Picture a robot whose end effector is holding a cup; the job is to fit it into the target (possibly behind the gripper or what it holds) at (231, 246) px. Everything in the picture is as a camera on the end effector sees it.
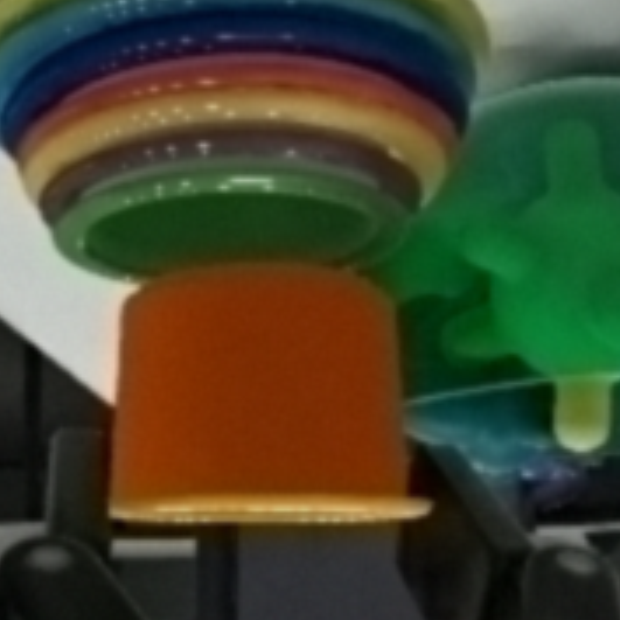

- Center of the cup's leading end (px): (257, 293)
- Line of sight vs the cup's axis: 76.6°
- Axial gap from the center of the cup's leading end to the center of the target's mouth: 7.1 mm
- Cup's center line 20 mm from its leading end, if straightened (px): (261, 423)
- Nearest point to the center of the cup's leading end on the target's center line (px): (233, 291)
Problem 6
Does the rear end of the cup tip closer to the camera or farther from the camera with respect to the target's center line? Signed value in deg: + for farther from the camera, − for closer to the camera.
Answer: 1.9
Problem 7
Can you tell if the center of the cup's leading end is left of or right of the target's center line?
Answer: Right
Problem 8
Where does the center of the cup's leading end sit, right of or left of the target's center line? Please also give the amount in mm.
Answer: 3.7 mm right
